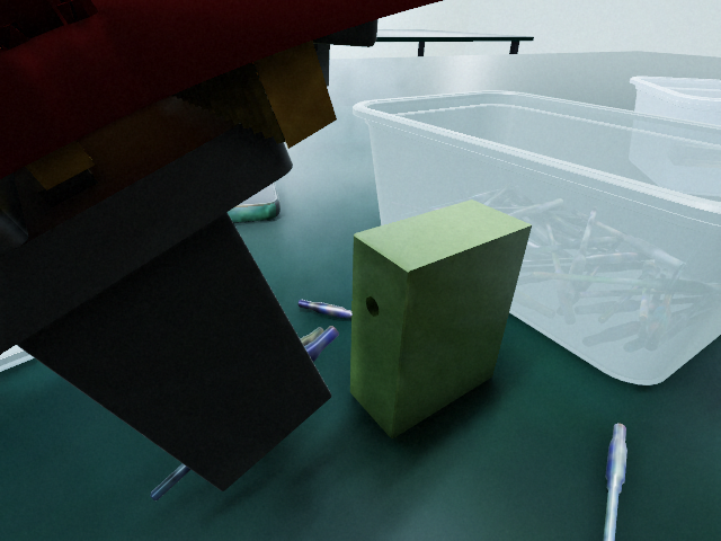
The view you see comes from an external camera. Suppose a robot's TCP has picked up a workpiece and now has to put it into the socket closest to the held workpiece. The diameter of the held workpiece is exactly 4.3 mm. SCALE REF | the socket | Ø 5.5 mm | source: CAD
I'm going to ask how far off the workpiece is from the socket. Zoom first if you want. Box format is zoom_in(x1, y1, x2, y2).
zoom_in(260, 270, 390, 400)
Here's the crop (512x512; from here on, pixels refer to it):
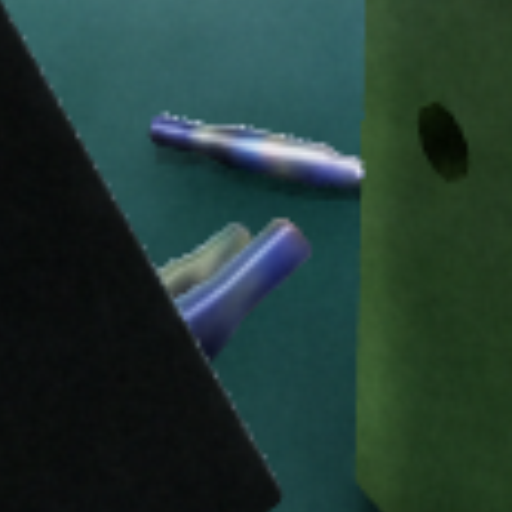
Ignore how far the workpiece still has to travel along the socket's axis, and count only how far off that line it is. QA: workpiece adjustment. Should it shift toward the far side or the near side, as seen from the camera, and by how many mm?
Near side, 0.9 mm
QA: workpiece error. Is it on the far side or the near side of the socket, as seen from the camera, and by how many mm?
Far side, 0.9 mm
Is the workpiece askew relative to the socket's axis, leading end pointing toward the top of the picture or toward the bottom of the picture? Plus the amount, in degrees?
20° up
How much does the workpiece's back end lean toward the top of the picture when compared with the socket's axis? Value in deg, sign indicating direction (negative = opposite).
-20
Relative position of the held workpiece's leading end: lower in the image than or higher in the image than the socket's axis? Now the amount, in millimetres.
1.8 mm lower
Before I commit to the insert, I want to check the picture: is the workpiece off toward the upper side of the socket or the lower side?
It's off toward the lower side in the picture.
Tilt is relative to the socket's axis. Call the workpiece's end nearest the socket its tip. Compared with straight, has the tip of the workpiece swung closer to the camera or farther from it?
closer
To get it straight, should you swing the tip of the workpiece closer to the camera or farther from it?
farther
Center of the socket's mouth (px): (442, 142)
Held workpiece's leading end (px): (298, 233)
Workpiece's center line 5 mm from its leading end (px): (236, 290)
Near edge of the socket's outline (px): (463, 133)
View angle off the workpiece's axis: 82°
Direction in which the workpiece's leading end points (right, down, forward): [0.72, -0.64, 0.27]
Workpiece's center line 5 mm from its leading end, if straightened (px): (226, 263)
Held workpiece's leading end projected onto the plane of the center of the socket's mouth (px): (447, 171)
